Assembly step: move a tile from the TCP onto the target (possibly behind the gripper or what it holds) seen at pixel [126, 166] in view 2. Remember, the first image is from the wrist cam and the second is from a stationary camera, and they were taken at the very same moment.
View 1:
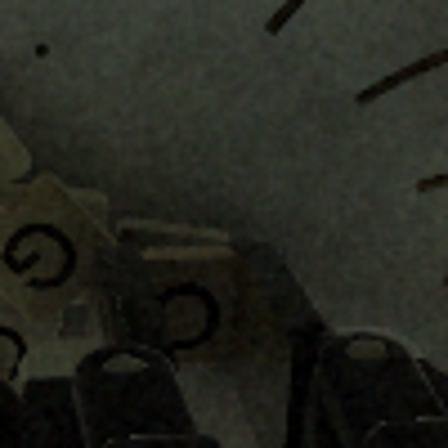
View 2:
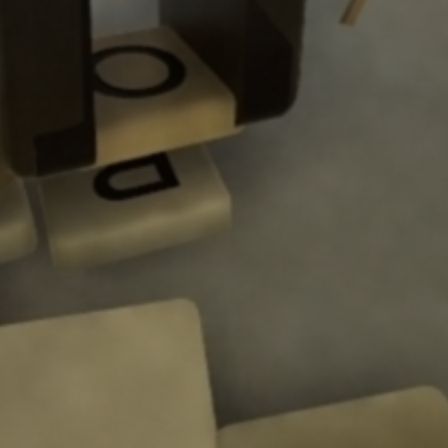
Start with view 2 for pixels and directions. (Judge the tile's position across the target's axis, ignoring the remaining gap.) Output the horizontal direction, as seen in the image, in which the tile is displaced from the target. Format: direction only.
right
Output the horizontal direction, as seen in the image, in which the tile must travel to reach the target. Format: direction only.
left
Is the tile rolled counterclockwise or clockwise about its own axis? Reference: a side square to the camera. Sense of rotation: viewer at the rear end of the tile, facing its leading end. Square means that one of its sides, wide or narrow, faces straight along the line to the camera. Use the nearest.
counterclockwise
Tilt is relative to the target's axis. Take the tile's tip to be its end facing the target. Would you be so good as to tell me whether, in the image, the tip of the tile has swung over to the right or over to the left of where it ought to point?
It has swung 4° over to the left.
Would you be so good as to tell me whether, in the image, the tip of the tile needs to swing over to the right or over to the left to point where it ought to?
It needs to swing 4° over to the right.
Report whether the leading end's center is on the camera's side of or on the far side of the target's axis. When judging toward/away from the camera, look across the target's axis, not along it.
far side
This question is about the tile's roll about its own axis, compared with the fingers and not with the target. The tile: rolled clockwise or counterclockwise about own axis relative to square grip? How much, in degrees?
1 degree counterclockwise
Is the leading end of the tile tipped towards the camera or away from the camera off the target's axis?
towards
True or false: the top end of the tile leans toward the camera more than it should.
False
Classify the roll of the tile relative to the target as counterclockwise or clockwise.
counterclockwise
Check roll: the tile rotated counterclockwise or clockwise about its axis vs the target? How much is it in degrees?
8 degrees counterclockwise
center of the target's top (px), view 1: (166, 286)
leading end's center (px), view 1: (178, 301)
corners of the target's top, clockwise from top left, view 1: (119, 225), (234, 241), (210, 343), (99, 329)
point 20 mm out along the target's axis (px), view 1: (176, 346)
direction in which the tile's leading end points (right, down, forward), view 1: [-0.02, -0.33, 0.94]
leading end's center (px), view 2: (131, 107)
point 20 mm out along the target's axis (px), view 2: (108, 4)
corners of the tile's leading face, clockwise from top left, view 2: (19, 84), (177, 55), (249, 133), (69, 177)
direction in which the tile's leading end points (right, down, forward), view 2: [-0.08, 0.88, 0.46]
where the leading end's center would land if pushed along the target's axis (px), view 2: (136, 158)
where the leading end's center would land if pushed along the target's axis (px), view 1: (175, 282)
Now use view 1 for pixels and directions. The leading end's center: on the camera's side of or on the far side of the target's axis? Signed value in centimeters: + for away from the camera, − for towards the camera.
-0.04
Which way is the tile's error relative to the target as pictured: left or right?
Right
